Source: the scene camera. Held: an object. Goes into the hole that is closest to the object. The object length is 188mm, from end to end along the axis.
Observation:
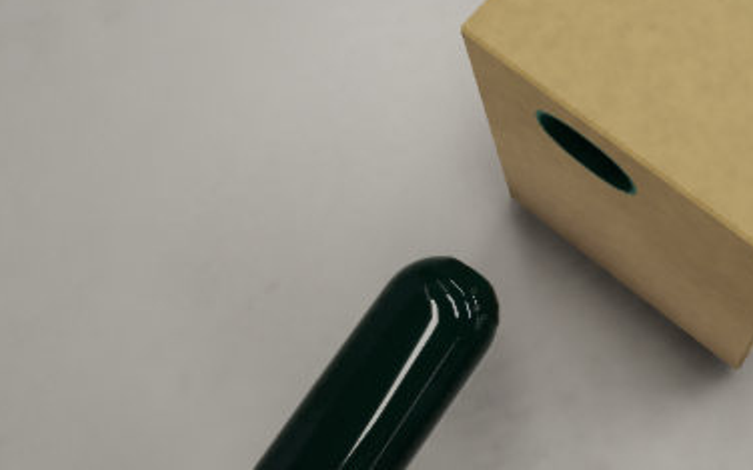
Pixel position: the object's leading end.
(472, 269)

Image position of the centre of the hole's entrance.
(585, 153)

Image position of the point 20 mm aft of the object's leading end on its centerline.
(363, 422)

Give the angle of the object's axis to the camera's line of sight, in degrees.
83 degrees

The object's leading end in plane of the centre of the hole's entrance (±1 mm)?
no

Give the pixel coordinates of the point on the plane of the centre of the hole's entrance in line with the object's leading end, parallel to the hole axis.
(580, 141)

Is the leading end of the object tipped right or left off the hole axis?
left

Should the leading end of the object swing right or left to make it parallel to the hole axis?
right

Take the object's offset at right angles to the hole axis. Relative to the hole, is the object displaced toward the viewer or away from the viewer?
Toward the viewer

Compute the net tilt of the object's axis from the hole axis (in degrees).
5 degrees
